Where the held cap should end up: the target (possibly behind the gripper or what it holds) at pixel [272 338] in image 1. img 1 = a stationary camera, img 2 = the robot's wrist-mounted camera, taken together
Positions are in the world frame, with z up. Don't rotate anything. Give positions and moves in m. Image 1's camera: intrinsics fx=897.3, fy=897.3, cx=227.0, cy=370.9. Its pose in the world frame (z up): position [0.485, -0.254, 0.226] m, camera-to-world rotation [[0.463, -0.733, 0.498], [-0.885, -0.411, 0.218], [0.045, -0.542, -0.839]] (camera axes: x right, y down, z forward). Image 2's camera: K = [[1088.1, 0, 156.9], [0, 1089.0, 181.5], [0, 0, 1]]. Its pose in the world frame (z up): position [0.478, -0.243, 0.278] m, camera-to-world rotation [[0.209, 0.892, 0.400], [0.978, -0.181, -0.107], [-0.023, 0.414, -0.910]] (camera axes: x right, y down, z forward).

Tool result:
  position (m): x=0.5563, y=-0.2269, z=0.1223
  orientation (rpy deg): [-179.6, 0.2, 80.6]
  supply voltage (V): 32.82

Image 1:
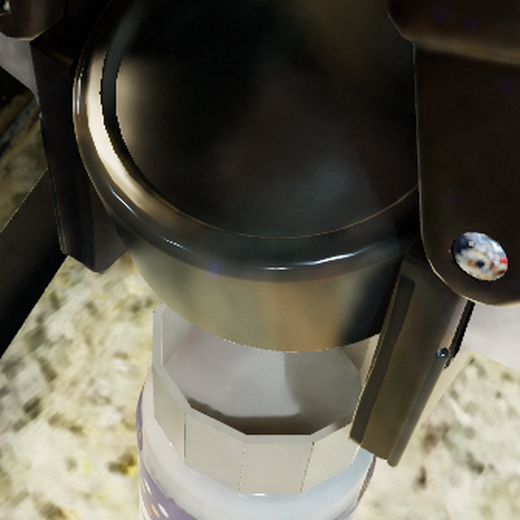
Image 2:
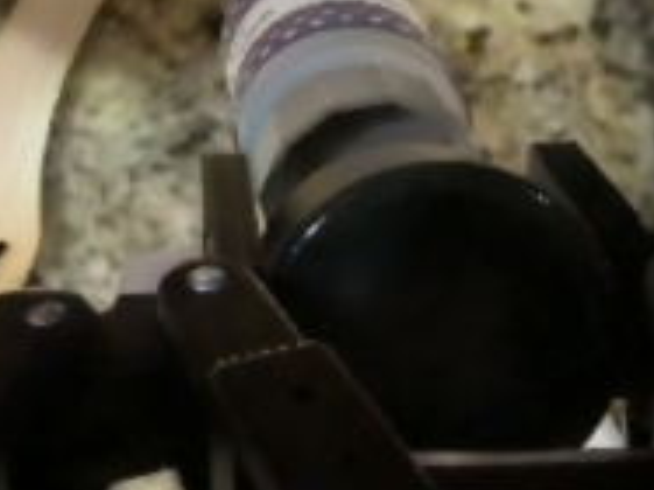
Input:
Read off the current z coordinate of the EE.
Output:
0.1223
